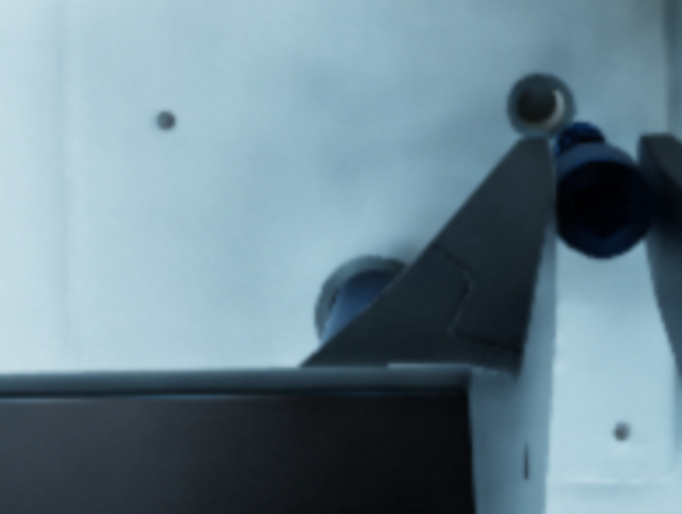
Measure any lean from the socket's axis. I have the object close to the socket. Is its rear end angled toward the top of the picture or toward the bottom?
Bottom
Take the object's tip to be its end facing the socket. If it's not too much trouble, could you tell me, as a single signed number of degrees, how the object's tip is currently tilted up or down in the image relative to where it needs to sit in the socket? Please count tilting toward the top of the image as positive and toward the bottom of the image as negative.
+6°
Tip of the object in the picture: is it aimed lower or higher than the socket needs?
higher
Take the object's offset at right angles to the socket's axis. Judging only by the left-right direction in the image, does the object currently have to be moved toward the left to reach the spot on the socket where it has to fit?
Yes
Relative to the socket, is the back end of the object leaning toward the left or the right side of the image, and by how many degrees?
Toward the left side, 4 degrees
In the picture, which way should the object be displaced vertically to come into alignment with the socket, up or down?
Up
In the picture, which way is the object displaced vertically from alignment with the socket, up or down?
Down
